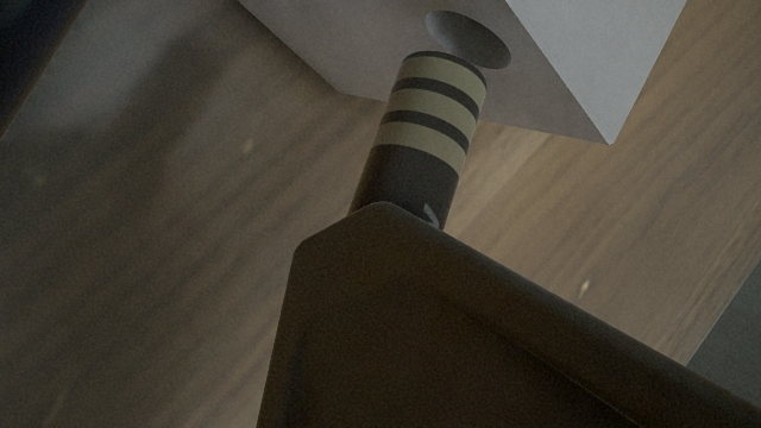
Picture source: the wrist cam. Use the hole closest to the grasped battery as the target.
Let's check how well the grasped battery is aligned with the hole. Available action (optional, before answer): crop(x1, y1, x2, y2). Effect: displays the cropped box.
crop(300, 0, 570, 270)
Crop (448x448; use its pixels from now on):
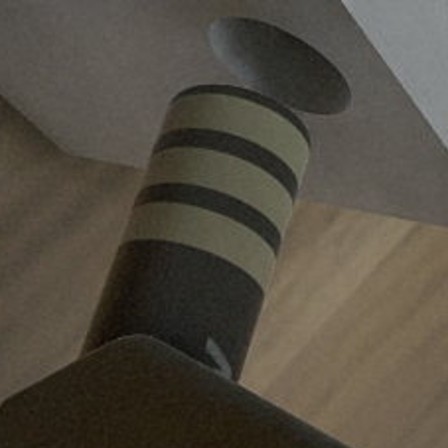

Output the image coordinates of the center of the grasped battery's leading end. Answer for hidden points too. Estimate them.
[244, 112]

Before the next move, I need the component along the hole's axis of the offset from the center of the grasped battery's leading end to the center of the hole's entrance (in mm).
5 mm

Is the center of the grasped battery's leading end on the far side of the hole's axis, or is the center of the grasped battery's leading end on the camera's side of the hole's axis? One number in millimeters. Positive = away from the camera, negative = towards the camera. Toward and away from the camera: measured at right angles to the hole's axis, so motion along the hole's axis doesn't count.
-2

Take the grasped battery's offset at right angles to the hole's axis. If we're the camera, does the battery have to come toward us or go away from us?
away from us

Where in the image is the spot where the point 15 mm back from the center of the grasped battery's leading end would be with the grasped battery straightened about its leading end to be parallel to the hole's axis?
[138, 299]

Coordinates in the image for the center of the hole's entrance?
[278, 67]

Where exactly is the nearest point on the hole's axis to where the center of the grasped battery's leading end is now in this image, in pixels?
[245, 126]

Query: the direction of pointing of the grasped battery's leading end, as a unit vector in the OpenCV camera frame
[0.31, -0.90, 0.30]

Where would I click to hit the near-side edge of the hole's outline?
[296, 36]

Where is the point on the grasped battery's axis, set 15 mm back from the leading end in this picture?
[179, 307]

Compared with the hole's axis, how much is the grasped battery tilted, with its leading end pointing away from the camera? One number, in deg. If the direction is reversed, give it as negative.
9

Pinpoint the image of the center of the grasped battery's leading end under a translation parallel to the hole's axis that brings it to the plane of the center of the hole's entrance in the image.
[278, 51]
